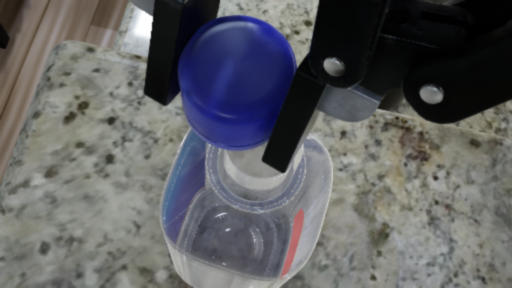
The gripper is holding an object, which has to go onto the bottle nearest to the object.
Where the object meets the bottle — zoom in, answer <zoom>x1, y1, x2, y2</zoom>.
<zoom>110, 0, 370, 260</zoom>
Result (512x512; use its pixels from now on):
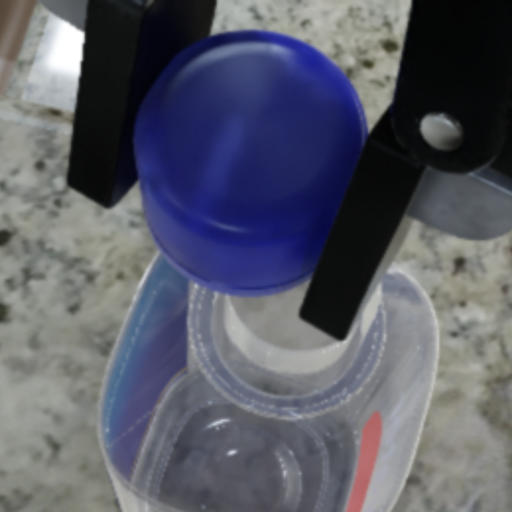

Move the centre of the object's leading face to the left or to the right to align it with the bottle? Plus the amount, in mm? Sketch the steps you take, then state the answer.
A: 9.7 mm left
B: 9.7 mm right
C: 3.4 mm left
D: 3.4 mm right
Leading end at [249, 196], bottle at [298, 281]
Gap along the axis ≈ 10.0 mm
Pushed straight on, it lands at [245, 223]
Its miss has a component of 63.6 px to the left
Scale that way ≈ 6.59 px/mm
Offset = 63.6 / 6.59 = 9.7 mm
Answer: B

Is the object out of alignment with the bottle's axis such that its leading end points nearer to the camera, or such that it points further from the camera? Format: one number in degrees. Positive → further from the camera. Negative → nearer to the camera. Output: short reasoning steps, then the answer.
If it were straight, the object would be seen about 25° from end-on
It's seen about 22° from end-on
Its upper end leans 25 - 22 = 3° nearer to the camera, so its leading end points further from the camera
Answer: 3

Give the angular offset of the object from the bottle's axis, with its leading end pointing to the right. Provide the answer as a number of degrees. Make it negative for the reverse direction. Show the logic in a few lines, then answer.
Leading end at [249, 196]
20 mm back along its center line: [251, 138]
If it were straight, that would be at [257, 131]
The difference has a component of 4.2 px to the left
At about 7.85 px/mm, that's 4.2 / 7.85 = 0.5 mm
Its upper end leans asin(0.5 / 20) = 1° that way, so its leading end points to the right
Answer: 1

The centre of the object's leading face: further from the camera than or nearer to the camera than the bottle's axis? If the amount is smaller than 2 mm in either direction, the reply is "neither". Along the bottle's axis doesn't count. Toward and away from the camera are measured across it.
Further

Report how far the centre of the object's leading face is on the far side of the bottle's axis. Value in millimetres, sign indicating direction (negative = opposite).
7.6

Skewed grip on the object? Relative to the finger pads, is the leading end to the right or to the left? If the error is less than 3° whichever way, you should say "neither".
neither
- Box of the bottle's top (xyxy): [215, 205, 381, 361]
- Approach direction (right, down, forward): [-0.09, 0.34, 0.94]
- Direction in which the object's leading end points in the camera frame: [-0.05, 0.30, 0.95]
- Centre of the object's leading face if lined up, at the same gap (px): [305, 257]
